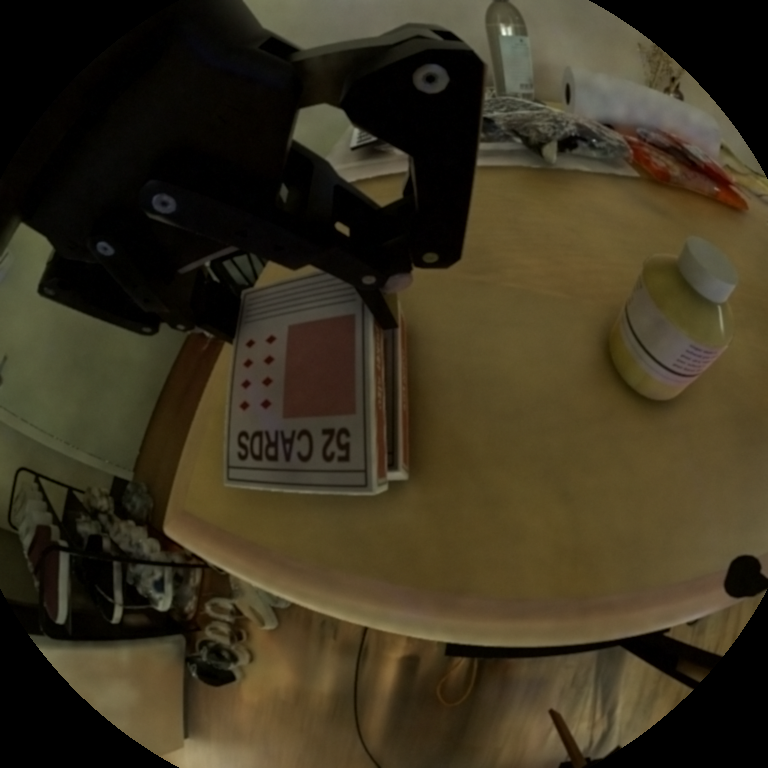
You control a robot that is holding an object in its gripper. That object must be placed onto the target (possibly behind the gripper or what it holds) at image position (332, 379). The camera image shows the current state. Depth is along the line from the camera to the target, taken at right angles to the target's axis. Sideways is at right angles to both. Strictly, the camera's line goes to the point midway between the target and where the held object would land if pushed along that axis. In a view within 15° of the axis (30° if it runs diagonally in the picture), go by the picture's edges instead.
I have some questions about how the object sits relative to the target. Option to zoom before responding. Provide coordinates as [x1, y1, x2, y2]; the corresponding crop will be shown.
[10, 130, 460, 580]
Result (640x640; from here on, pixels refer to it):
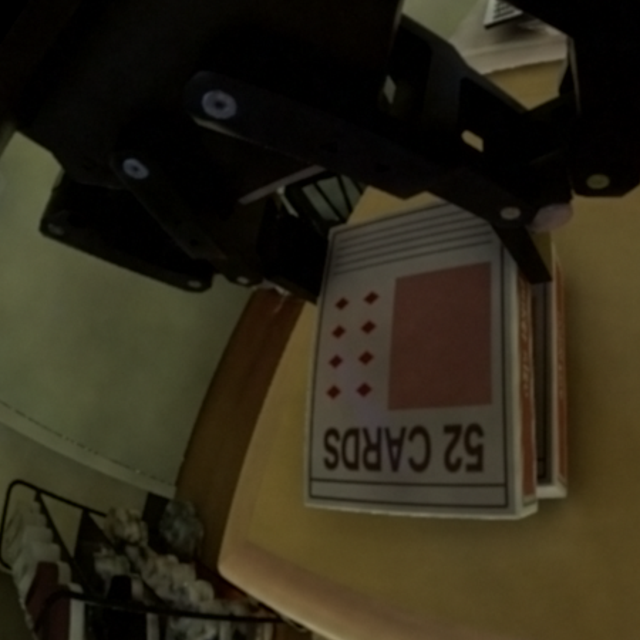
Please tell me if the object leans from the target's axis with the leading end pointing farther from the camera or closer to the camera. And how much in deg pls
11° farther
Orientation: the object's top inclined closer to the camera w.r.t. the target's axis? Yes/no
Yes
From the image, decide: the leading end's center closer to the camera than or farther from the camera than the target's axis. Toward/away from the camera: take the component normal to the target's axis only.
Closer
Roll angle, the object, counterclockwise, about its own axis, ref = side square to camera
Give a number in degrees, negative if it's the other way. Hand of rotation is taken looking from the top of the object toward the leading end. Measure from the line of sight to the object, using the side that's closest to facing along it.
31
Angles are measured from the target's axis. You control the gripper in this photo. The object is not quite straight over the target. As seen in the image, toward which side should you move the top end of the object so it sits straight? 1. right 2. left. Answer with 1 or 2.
1
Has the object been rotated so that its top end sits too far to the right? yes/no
no
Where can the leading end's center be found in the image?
x=428, y=360
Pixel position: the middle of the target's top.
x=459, y=355
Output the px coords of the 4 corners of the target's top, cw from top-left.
x=399, y=269, x=553, y=240, x=556, y=487, x=358, y=487
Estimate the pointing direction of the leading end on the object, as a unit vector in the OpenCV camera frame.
[0.23, 0.24, 0.94]
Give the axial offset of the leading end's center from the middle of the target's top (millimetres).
12.8
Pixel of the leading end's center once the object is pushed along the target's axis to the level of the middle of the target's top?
x=445, y=378
